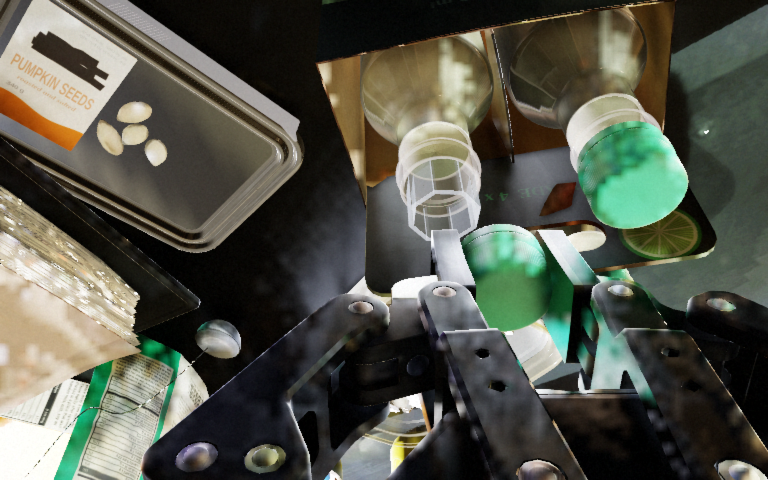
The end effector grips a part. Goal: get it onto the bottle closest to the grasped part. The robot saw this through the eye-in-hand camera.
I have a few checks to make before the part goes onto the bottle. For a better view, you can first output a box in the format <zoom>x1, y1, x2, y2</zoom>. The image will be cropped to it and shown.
<zoom>370, 100, 660, 390</zoom>
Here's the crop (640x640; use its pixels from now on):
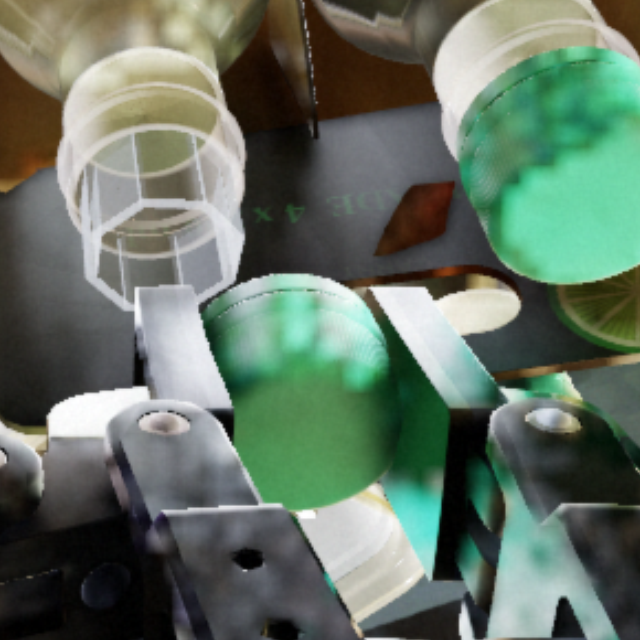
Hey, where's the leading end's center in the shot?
x=280, y=350
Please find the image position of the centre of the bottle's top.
x=164, y=258
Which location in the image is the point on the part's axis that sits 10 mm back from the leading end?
x=292, y=401
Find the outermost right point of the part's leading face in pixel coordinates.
x=377, y=333
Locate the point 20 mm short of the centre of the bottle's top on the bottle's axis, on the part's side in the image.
x=180, y=375
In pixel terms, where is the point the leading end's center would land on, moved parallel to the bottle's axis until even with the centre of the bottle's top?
x=272, y=317
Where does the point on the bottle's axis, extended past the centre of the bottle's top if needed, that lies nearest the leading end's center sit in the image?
x=168, y=291
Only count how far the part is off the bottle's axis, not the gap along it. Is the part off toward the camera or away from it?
away
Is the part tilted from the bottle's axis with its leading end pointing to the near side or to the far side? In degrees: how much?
8° to the far side
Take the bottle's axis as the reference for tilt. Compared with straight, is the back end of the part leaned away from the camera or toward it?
Toward the camera
